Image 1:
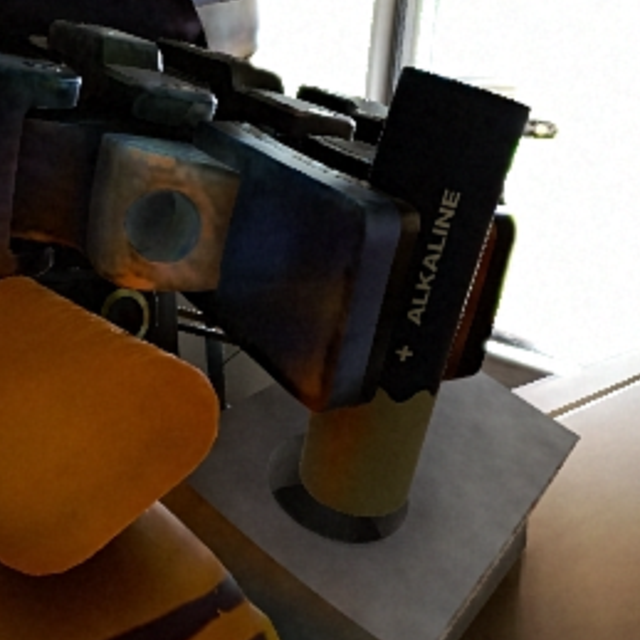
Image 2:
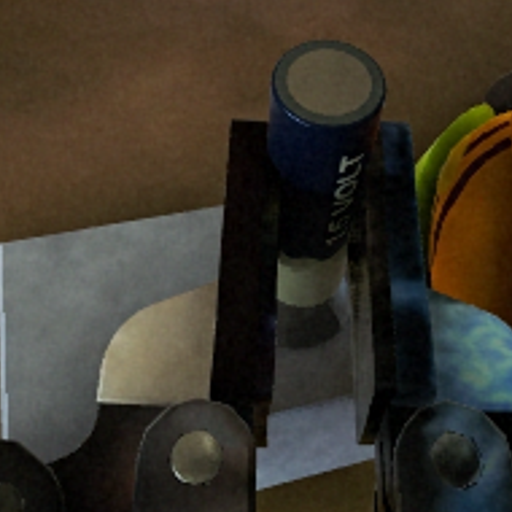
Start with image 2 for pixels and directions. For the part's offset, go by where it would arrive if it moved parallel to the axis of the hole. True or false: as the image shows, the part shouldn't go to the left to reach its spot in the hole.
False

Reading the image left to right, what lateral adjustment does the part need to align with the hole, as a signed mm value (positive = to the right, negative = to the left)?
-0.8 mm

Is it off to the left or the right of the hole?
right

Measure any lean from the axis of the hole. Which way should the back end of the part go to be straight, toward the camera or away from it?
Away from the camera, by 10.9°.

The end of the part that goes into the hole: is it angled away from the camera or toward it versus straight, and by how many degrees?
Away from the camera, 10.9°

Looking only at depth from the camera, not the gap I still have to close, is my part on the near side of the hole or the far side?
It's on the far side.
